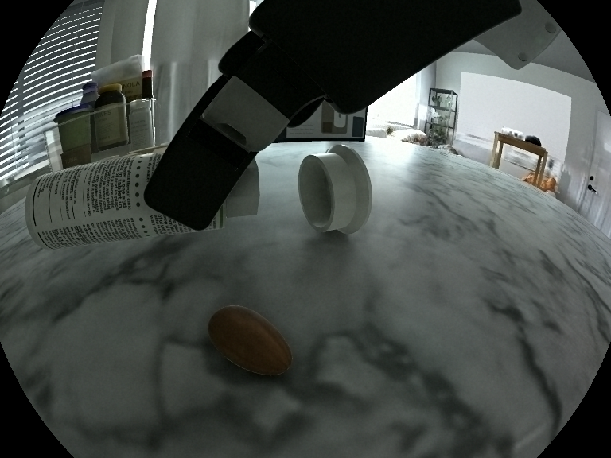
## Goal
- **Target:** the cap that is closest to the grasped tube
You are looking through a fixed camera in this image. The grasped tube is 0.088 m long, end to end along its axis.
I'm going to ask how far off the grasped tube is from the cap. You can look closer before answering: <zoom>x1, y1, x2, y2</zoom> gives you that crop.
<zoom>20, 20, 390, 390</zoom>
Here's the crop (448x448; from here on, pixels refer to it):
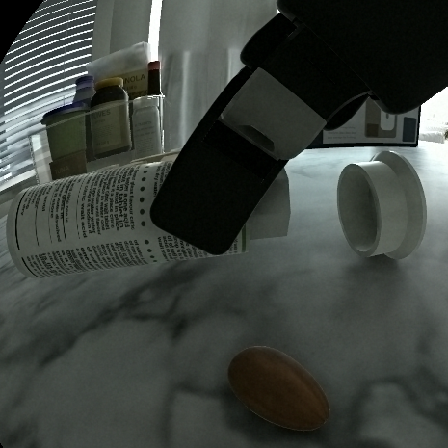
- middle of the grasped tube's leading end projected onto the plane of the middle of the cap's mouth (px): (340, 191)
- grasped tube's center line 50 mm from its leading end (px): (121, 215)

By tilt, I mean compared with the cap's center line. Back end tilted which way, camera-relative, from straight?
Toward the camera.

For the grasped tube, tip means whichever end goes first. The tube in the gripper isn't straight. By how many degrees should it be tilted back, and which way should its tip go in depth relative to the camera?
3°, tip toward the camera

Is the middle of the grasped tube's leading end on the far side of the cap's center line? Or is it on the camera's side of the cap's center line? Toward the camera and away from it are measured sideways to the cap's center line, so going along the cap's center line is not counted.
far side

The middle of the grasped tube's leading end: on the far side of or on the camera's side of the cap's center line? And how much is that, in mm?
far side, 9.2 mm
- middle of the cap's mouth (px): (355, 211)
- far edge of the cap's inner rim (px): (339, 211)
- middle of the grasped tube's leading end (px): (281, 200)

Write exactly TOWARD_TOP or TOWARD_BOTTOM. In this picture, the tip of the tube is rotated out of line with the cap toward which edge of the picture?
TOWARD_BOTTOM

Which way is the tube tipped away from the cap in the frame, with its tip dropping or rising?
dropping
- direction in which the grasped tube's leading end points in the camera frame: [0.90, -0.11, 0.43]
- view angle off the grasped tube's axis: 77°
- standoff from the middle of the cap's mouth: 20.0 mm

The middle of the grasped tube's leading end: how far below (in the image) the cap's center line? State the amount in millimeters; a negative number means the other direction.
-6.9

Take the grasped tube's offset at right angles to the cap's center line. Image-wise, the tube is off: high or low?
High
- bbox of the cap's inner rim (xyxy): [339, 169, 377, 251]
